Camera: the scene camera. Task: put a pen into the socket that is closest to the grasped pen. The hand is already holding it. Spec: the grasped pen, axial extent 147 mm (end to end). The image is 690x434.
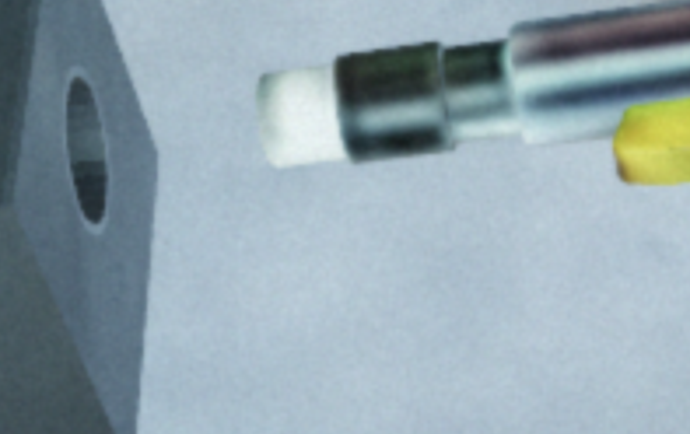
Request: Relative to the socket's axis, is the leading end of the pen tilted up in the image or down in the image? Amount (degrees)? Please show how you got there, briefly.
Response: Leading end at (264, 120)
20 mm back along its center line: (574, 79)
If it were straight, that would be at (575, 82)
The difference has a component of 3.1 px up in the image
At about 15.86 px/mm, that's 3.1 / 15.86 = 0.2 mm
Its back end leans asin(0.2 / 20) = 1° that way, so its leading end points down in the image
Final answer: 1° down
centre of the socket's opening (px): (87, 150)
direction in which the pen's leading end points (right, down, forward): [-0.96, 0.13, 0.25]
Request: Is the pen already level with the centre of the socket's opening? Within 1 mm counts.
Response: no
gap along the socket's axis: 12.6 mm
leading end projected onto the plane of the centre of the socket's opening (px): (79, 143)
